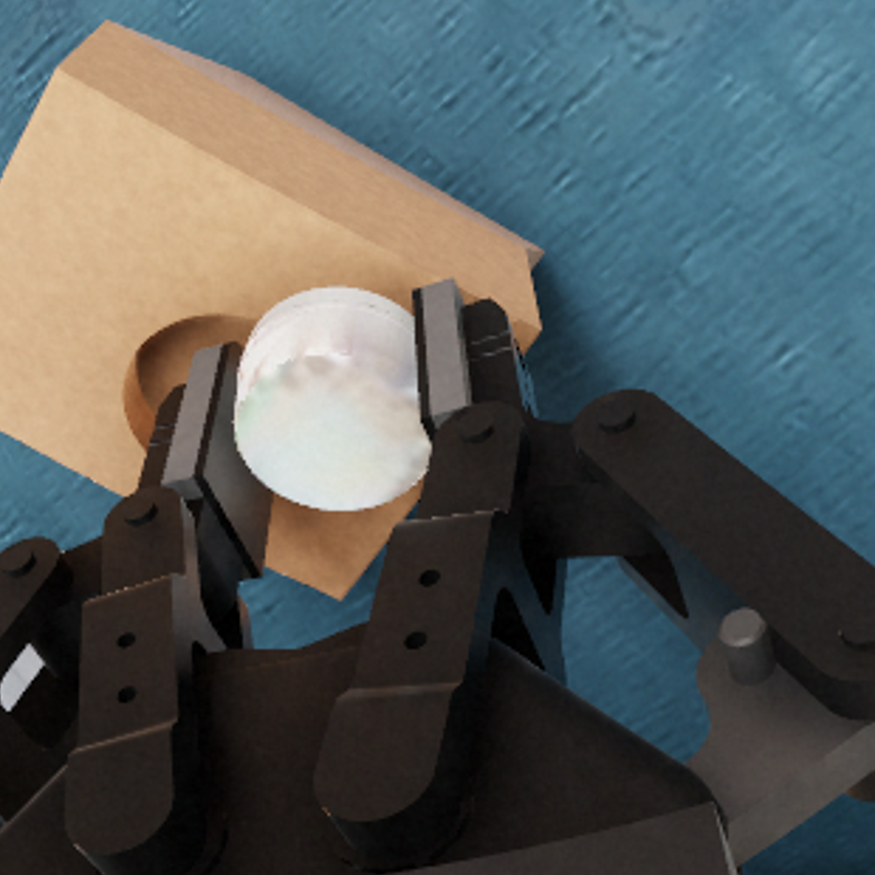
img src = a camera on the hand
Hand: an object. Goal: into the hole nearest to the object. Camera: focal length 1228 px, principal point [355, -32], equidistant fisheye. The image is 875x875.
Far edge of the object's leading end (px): [323, 443]
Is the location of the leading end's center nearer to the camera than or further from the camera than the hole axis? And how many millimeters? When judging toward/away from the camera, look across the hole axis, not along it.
Nearer, 17.8 mm
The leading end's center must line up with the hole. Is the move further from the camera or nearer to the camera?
Further
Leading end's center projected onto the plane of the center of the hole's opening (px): [343, 343]
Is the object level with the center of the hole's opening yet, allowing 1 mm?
No
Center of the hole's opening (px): [228, 408]
